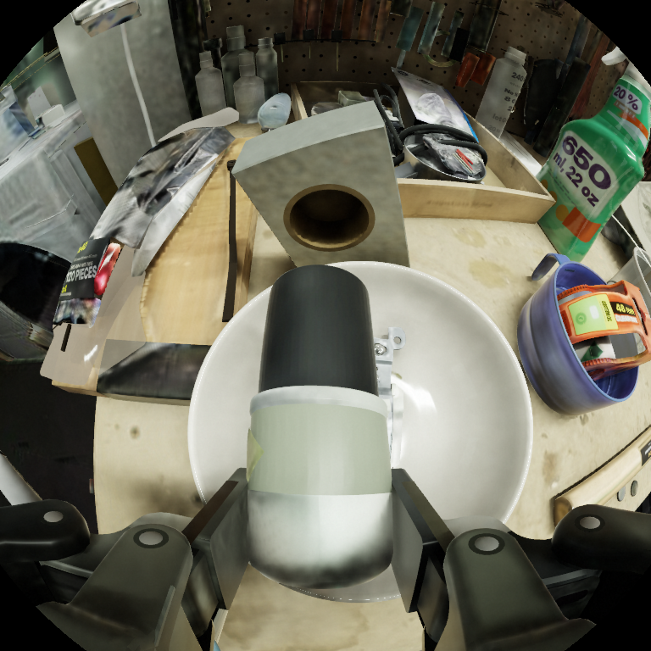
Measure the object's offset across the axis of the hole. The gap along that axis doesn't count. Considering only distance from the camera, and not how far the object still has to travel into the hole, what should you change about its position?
Move it farther from the camera
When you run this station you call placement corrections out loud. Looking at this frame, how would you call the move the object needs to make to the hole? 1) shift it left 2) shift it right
2
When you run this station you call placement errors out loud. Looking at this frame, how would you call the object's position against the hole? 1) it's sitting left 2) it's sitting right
1
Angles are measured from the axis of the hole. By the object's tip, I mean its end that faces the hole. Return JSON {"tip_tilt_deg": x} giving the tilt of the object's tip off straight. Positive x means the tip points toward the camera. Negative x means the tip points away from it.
{"tip_tilt_deg": -5}
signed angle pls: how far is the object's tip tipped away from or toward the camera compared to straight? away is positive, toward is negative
+5°
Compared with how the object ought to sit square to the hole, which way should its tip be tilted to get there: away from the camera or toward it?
Toward it
